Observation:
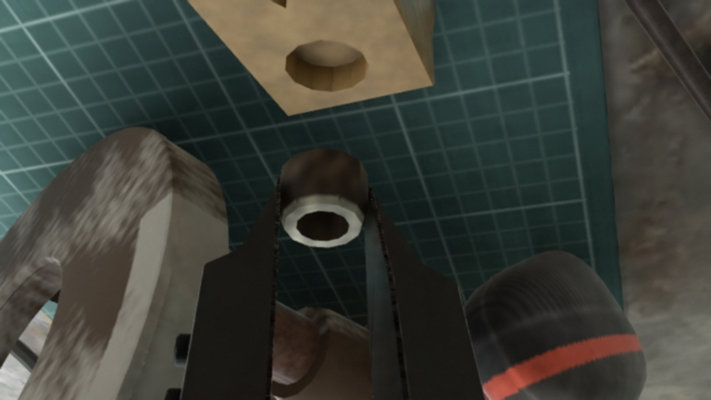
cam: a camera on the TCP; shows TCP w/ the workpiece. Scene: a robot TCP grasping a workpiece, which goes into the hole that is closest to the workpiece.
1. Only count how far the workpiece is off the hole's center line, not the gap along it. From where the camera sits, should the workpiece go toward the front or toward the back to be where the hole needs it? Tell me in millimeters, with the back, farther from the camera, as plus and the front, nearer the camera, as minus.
+2.9 mm

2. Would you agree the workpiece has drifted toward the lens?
Yes

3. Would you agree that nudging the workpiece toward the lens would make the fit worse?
Yes

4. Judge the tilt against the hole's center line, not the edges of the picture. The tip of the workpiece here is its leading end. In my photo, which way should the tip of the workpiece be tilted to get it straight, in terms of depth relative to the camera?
Toward the camera
